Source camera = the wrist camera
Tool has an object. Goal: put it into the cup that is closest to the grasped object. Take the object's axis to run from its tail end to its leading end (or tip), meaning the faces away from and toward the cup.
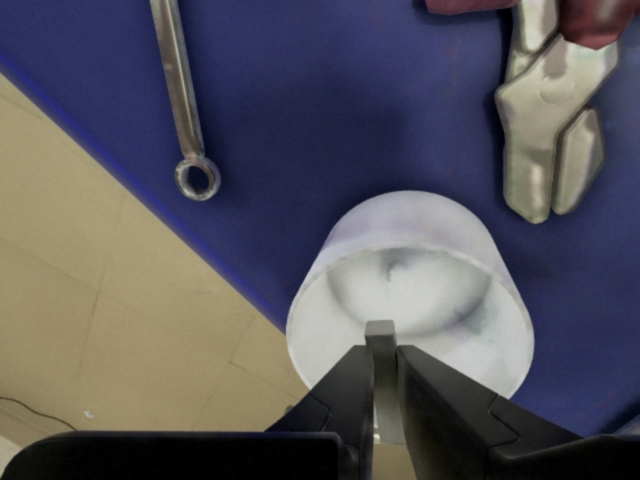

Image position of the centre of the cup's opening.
(401, 349)
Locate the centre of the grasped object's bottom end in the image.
(387, 374)
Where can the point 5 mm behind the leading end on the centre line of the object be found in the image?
(386, 386)
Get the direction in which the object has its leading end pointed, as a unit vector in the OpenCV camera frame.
[0.19, -0.35, 0.92]
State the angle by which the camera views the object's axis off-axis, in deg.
38
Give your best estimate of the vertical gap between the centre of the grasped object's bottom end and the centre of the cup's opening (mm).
8.8
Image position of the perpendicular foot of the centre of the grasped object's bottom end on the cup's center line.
(401, 372)
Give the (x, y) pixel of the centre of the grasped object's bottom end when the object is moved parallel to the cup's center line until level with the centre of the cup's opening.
(388, 351)
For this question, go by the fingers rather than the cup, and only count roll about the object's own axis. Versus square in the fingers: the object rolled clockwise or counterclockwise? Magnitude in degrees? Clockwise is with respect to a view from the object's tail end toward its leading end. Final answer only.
8° counterclockwise
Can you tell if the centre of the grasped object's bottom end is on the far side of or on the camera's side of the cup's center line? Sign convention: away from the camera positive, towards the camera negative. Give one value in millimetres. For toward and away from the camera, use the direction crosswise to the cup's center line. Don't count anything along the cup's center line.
1.0
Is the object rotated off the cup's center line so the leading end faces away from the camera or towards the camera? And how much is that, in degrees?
6° away
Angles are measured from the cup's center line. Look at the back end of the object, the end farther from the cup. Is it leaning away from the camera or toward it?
Toward it
